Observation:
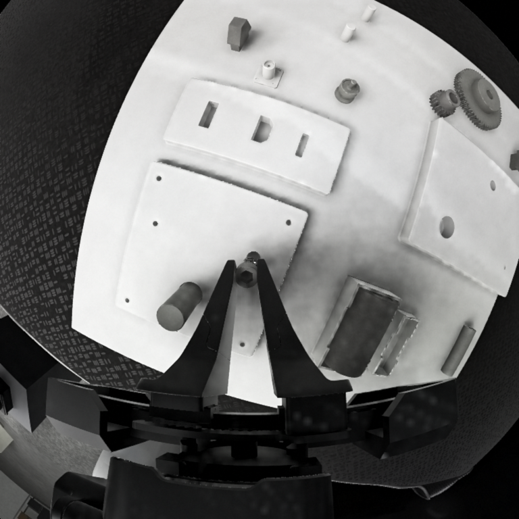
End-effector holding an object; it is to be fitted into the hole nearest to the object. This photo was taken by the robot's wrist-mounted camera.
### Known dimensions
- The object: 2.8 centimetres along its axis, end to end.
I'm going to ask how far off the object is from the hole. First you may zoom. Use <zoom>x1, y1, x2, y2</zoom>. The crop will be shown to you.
<zoom>220, 220, 320, 320</zoom>
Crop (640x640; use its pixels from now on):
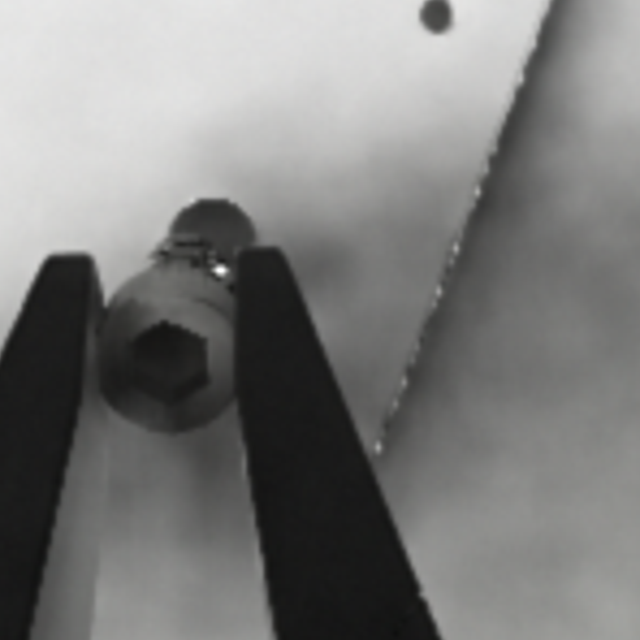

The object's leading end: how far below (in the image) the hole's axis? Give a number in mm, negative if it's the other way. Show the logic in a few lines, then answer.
Leading end at (186, 271), hole at (212, 243)
Gap along the axis ≈ 0.6 mm
Pushed straight in, it lands at (186, 270)
Its miss has a component of 27.4 px toward the bottom of the picture
Scale that way ≈ 9.84 px/mm
Offset = 27.4 / 9.84 = 2.8 mm
So: 2.8

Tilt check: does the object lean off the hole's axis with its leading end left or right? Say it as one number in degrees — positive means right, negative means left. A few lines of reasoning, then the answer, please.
Leading end at (186, 271)
20 mm back along its center line: (173, 333)
If it were straight, that would be at (177, 314)
The difference has a component of 3.9 px left
At about 11.38 px/mm, that's 3.9 / 11.38 = 0.3 mm
Its rear end leans asin(0.3 / 20) = 1° that way, so its leading end points right
So: 1

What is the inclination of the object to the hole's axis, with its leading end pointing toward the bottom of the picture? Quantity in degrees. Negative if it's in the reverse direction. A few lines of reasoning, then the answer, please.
Leading end at (186, 271)
20 mm back along its center line: (173, 333)
If it were straight, that would be at (177, 314)
The difference has a component of 18.5 px toward the bottom of the picture
At about 11.11 px/mm, that's 18.5 / 11.11 = 1.7 mm
Its rear end leans asin(1.7 / 20) = 5° that way, so its leading end points toward the top of the picture
So: -5

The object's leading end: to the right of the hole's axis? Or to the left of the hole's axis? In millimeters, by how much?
2.6 mm left

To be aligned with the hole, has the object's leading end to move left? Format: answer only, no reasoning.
No

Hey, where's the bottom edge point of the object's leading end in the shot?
(186, 311)

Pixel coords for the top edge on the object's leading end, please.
(185, 231)

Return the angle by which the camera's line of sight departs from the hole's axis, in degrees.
10

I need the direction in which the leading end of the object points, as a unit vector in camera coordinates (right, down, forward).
[0.02, -0.26, 0.97]

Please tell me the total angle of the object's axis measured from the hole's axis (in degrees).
5
